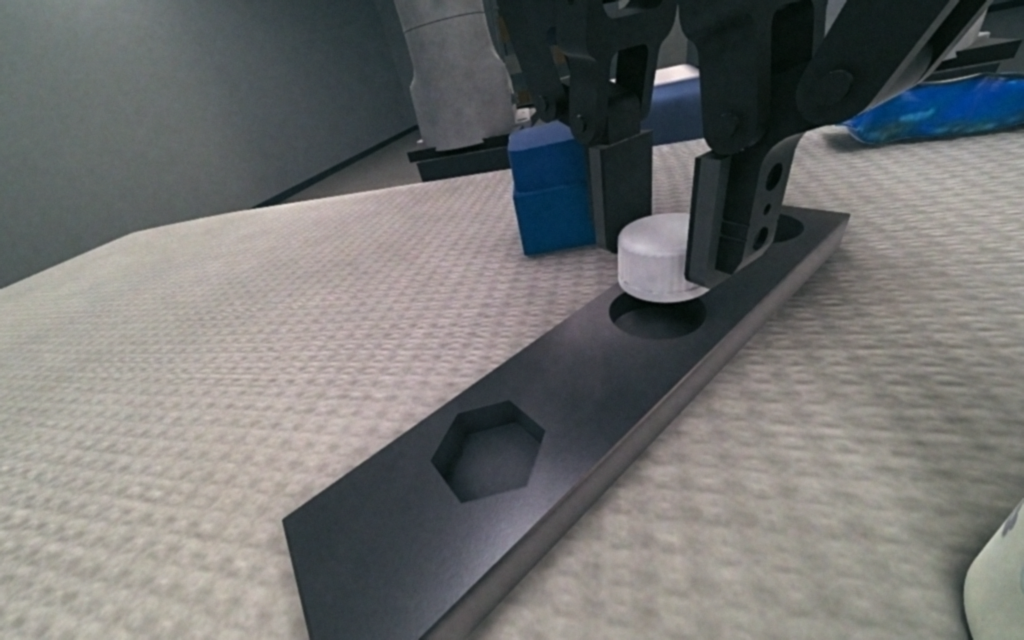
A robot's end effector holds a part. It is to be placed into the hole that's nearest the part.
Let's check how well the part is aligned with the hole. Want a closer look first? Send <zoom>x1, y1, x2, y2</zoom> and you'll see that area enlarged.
<zoom>570, 200, 750, 380</zoom>
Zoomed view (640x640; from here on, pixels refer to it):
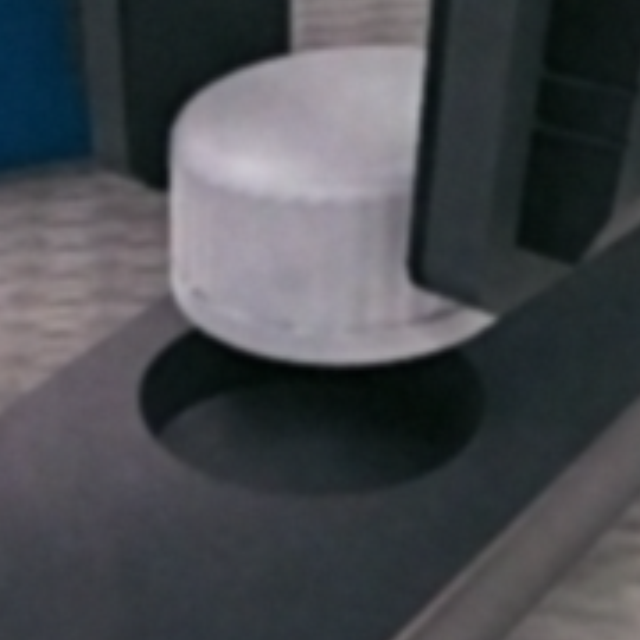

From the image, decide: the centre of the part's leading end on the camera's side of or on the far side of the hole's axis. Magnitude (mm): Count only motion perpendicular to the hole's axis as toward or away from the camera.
6.9 mm to the far side

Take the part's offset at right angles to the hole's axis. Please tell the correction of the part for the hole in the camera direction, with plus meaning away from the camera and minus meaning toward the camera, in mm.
-6.9 mm

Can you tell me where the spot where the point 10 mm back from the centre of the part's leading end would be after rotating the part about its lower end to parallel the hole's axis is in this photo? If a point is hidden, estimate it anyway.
(342,186)

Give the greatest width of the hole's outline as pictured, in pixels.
346

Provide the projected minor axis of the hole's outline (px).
192

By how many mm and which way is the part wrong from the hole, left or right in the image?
2.6 mm right

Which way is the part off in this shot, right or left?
It's off to the right.

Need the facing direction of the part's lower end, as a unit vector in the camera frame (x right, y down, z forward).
[0.21, 0.79, 0.57]

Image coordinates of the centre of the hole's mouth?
(304,391)

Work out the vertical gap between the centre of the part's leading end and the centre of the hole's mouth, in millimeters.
9.5

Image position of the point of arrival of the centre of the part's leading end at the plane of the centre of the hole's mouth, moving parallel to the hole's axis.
(333,352)

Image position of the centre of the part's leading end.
(337,275)

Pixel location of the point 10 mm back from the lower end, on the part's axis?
(341,186)

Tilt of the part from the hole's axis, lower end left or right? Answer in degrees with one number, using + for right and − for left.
1
